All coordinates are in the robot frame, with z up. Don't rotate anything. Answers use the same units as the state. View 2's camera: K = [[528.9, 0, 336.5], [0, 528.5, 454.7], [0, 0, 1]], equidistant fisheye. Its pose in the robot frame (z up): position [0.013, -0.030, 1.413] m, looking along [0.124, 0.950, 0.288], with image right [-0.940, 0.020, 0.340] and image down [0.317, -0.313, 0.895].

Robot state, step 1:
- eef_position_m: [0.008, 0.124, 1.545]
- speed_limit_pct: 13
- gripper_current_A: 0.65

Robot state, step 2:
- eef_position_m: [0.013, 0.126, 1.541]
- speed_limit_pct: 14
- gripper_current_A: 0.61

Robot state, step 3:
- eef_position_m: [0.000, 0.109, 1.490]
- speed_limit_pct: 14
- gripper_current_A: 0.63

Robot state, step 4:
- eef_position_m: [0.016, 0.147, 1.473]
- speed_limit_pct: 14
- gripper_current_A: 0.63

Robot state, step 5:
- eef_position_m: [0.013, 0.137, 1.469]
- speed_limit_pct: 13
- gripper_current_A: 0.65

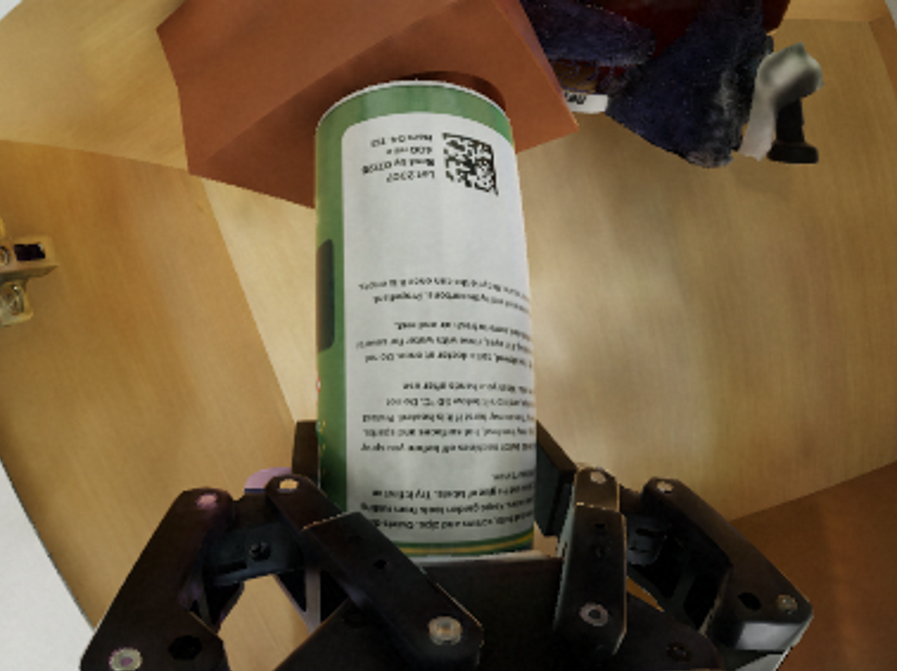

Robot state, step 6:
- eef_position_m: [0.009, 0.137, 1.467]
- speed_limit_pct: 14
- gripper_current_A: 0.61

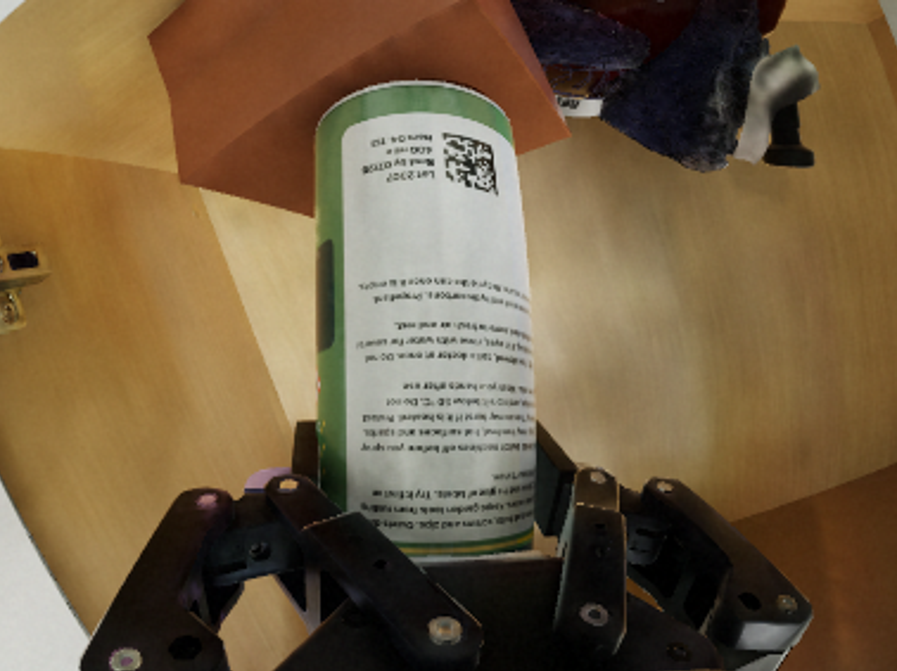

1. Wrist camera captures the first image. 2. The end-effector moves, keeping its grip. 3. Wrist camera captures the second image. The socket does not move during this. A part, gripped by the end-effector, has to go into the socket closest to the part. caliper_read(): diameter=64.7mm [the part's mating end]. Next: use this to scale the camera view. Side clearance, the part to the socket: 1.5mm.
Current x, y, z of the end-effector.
[0.009, 0.137, 1.467]
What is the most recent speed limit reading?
14%
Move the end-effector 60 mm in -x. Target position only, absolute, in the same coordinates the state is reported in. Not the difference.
[-0.051, 0.137, 1.467]
